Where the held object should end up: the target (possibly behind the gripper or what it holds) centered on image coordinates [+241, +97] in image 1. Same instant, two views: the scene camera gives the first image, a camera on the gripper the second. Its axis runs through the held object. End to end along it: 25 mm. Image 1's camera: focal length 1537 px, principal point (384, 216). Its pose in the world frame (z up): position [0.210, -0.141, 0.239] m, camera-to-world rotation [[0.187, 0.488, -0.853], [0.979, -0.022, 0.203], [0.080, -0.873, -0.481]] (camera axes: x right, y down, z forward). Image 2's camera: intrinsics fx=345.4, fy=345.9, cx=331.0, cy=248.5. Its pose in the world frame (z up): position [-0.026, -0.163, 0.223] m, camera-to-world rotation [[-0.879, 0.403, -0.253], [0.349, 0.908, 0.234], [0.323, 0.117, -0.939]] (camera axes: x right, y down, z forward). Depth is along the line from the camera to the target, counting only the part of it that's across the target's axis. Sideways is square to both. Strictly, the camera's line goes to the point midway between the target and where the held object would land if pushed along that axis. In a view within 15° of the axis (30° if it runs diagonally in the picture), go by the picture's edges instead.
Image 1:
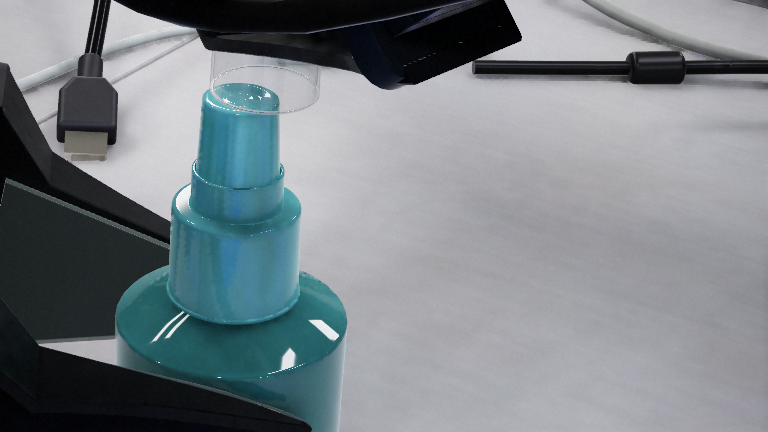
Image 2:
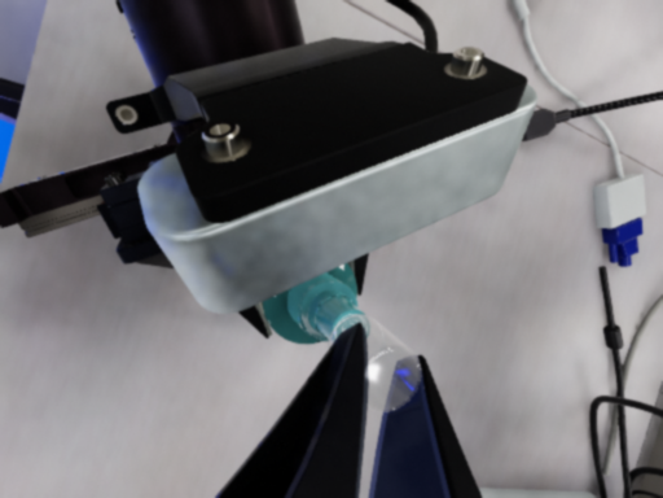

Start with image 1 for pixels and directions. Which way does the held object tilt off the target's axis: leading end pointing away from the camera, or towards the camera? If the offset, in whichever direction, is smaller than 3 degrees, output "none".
none
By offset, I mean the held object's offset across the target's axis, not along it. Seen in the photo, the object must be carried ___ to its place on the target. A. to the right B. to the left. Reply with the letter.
B
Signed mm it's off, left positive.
-4 mm
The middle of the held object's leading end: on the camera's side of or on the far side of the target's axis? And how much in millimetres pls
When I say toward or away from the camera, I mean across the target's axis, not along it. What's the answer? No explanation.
0 mm
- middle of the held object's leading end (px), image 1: (264, 90)
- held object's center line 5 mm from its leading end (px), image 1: (266, 65)
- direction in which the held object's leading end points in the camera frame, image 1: [-0.09, 0.86, 0.50]
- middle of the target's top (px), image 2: (351, 330)
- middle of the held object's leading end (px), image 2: (356, 343)
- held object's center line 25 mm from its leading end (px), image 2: (391, 379)
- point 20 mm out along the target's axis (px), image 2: (378, 354)
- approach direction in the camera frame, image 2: [-0.32, -0.12, 0.94]
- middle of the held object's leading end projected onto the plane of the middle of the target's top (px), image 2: (354, 341)
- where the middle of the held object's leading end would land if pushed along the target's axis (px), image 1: (264, 97)
